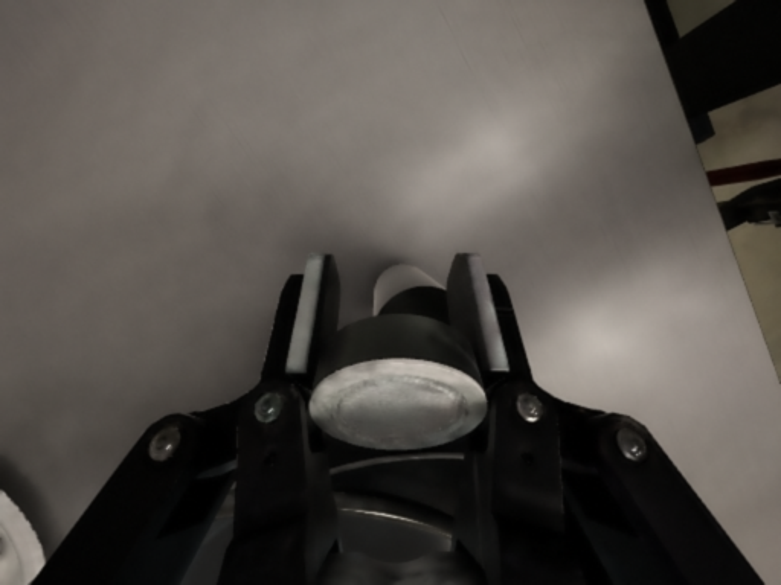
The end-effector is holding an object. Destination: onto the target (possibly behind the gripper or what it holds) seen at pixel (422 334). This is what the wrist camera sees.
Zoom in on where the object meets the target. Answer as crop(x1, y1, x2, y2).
crop(270, 210, 550, 490)
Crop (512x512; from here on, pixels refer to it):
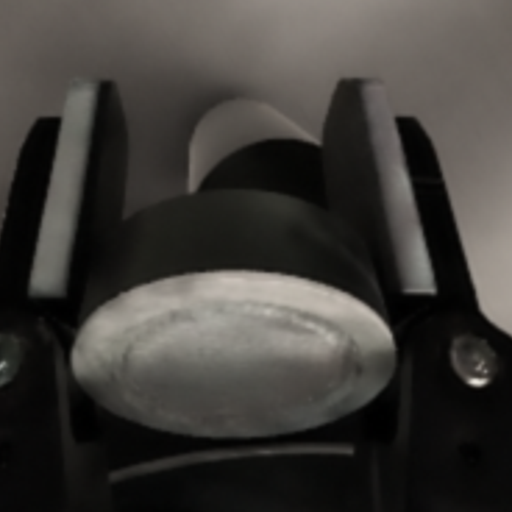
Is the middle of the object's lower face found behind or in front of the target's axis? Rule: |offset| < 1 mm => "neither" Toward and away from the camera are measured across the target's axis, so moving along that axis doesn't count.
In front
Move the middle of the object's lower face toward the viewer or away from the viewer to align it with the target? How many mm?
Away, 7 mm
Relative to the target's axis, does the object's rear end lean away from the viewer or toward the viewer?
Away
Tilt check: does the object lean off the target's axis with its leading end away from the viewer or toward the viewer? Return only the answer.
Toward
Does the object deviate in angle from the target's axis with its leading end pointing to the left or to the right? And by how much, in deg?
Right, 10 degrees
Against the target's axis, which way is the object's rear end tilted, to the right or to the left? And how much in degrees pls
Left, 10 degrees
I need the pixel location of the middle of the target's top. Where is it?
(278, 227)
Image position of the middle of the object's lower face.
(230, 288)
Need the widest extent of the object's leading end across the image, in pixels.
281 px
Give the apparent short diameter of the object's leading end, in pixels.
167 px
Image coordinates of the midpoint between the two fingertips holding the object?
(228, 100)
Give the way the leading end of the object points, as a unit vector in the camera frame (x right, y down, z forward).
[0.01, -0.64, 0.77]
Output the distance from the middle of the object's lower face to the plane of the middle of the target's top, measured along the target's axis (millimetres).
35 mm
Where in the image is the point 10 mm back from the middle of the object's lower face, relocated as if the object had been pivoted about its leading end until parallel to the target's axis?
(235, 326)
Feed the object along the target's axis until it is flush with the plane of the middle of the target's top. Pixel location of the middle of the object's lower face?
(220, 212)
